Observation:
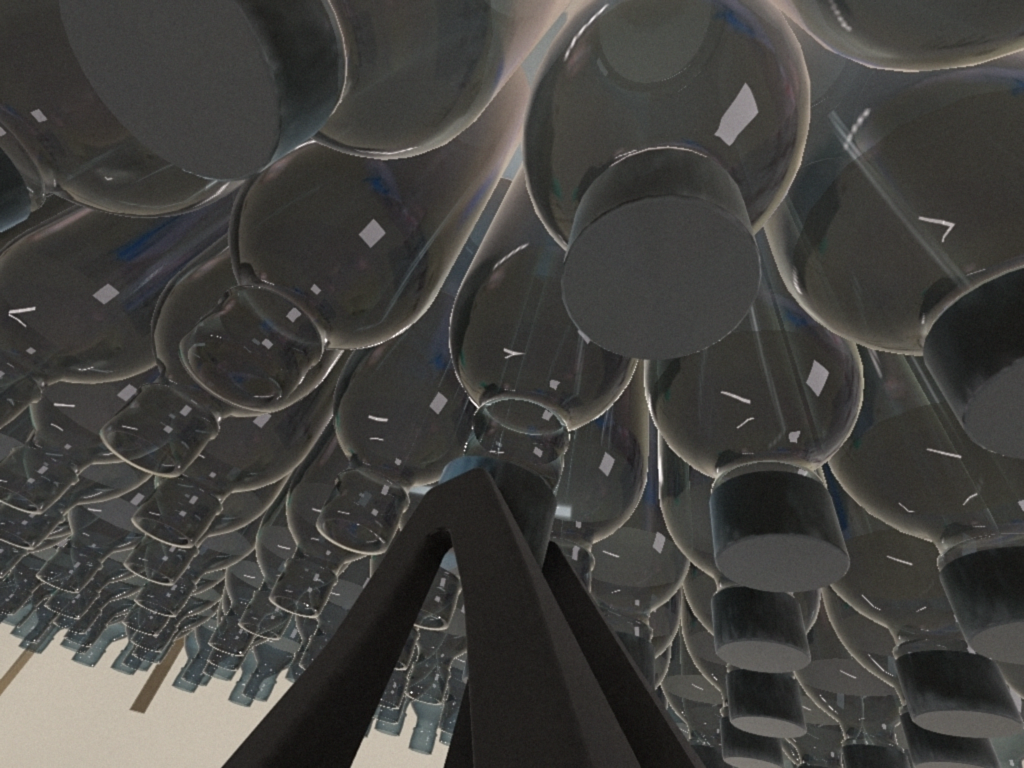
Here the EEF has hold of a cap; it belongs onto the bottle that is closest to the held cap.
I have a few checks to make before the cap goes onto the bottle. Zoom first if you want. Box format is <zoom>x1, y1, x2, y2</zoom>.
<zoom>410, 400, 580, 570</zoom>
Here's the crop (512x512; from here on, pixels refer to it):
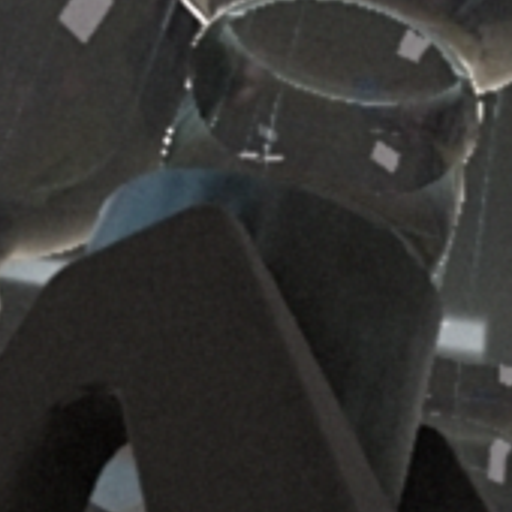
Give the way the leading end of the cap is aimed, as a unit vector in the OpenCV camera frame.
[0.27, -0.72, 0.64]
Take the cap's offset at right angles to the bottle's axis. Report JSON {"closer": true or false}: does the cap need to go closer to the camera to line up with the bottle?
{"closer": false}
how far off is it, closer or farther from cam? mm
closer, 2.5 mm
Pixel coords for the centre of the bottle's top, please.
(293, 256)
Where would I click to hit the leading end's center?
(268, 276)
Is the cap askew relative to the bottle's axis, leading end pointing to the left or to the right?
right
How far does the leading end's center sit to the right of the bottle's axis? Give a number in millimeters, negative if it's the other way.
-1.5
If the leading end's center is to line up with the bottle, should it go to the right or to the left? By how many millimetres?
1.5 mm right
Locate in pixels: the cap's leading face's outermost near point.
(289, 184)
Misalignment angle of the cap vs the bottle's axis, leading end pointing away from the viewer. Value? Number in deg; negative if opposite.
-4
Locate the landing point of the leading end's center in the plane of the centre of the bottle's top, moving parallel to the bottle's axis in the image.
(279, 234)
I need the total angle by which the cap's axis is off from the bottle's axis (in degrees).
5
